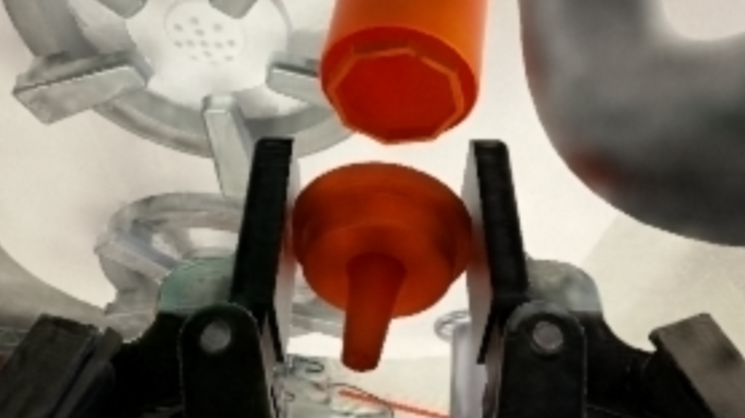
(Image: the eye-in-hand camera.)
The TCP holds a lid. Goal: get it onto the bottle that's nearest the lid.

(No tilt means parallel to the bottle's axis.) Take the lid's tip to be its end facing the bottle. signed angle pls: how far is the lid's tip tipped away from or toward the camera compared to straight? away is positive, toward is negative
+10°
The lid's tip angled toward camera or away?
away
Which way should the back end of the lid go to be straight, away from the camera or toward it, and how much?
Away from the camera, 10 degrees.
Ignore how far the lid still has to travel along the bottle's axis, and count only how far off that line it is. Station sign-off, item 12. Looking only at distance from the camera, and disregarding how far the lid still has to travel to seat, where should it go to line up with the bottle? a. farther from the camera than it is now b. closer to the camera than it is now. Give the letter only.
b
